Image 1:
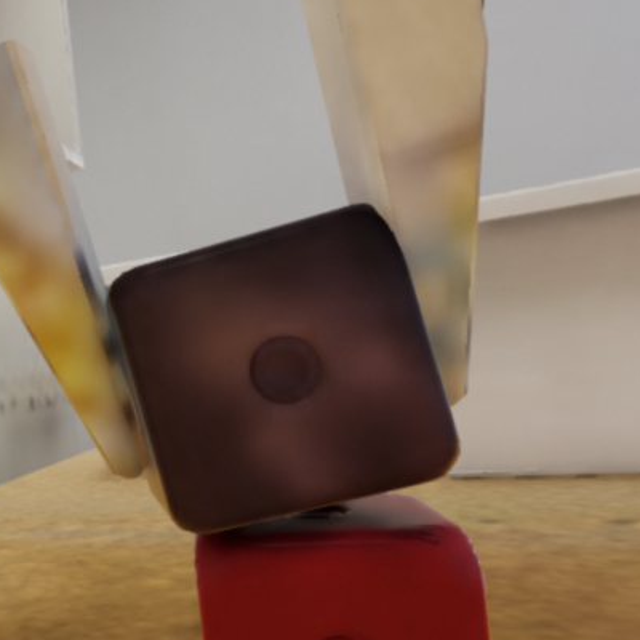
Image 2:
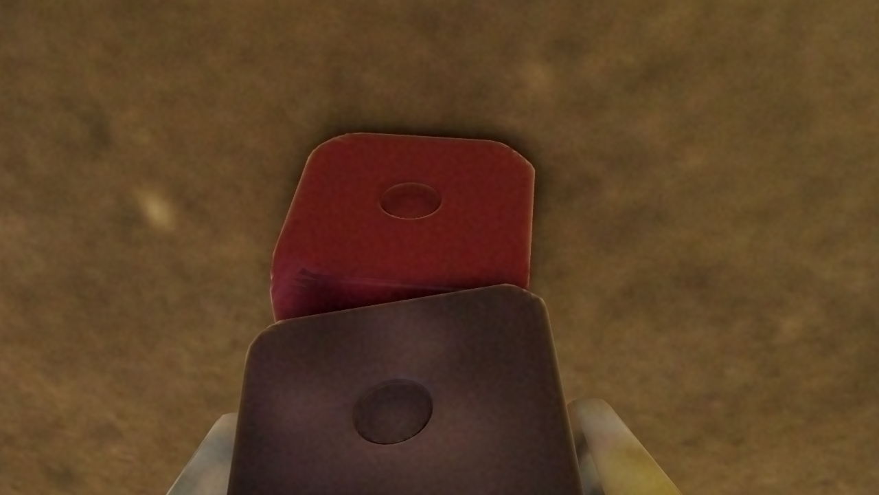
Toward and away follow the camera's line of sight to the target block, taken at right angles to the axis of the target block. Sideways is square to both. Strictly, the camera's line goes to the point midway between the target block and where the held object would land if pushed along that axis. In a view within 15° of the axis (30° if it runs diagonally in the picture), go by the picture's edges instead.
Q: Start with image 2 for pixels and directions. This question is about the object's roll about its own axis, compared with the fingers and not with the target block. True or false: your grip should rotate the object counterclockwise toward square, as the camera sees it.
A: False
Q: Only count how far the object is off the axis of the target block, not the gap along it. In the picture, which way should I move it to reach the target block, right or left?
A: left
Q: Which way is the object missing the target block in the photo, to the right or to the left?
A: It's missing it to the right.
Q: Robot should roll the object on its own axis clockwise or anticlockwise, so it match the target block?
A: clockwise
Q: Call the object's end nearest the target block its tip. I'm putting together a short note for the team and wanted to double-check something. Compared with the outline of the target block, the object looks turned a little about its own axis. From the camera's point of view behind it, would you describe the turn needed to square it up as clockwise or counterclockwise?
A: Clockwise
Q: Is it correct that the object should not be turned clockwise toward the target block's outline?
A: No
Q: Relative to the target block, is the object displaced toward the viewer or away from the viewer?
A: Toward the viewer
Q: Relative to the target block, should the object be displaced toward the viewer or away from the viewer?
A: Away from the viewer
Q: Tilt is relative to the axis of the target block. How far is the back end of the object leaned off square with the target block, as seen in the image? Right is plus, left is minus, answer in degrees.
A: 9°
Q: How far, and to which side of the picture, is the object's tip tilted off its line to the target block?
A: 9° to the left
